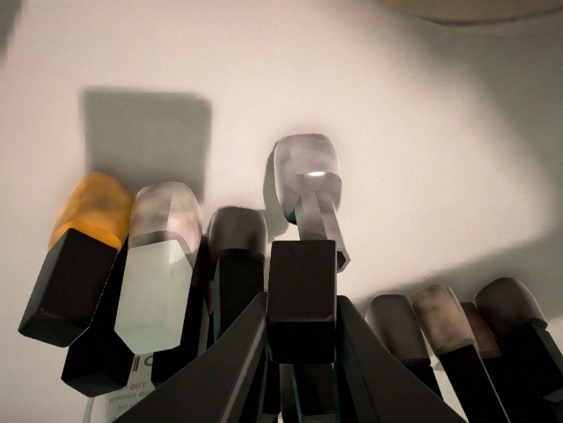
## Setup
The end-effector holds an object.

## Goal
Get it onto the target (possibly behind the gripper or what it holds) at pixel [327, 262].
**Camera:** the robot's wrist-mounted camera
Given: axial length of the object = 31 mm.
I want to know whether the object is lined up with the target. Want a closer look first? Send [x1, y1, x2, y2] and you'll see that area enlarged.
[200, 180, 410, 390]
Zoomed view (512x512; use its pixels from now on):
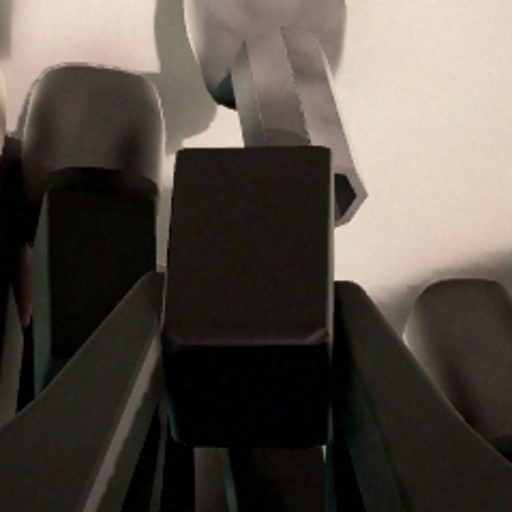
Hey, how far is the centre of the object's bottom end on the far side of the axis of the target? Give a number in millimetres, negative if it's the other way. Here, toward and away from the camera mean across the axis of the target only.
-4.7
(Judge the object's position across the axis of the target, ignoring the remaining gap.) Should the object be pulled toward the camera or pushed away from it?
pushed
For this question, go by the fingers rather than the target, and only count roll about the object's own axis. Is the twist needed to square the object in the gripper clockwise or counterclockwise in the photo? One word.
clockwise
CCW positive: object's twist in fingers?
+5°
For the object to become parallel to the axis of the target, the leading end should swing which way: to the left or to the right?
Left
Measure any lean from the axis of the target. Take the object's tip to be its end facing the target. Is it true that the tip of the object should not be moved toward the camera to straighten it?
No
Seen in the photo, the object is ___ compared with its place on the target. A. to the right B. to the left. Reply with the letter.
B
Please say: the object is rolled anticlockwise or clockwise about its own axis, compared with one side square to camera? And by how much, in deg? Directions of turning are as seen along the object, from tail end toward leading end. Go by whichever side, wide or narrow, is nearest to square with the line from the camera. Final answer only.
Anticlockwise, 5°
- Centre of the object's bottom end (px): (256, 211)
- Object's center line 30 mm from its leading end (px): (247, 389)
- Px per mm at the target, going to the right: 7.5
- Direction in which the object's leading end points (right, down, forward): [0.08, -0.47, 0.88]
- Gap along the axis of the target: 4.1 mm
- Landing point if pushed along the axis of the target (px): (252, 188)
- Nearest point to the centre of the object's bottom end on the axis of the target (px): (317, 223)
